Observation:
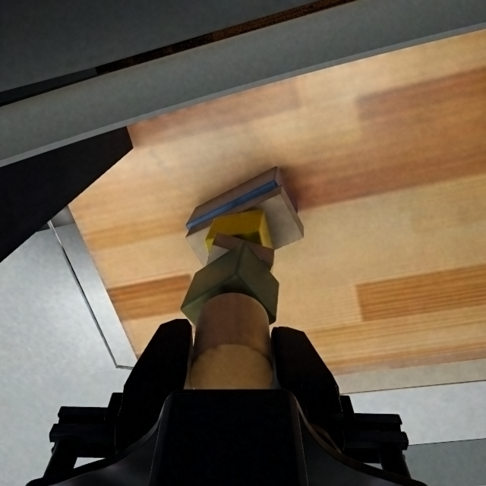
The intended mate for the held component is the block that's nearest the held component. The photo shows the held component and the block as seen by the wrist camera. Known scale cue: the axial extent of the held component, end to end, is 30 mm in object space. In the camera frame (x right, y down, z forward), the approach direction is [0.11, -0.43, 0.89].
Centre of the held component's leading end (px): (232, 322)
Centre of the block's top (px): (227, 316)
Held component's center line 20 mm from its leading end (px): (232, 356)
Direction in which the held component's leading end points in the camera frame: [-0.01, -0.45, 0.89]
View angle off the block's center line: 36°
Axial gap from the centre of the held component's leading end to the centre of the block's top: 7.0 mm
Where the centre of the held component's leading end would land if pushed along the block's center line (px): (235, 312)
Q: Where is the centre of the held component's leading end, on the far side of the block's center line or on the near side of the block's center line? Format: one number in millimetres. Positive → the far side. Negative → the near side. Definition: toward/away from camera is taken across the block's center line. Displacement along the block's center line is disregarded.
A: -2.7
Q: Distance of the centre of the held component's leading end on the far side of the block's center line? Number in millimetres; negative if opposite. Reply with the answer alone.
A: -2.7
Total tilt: 7°
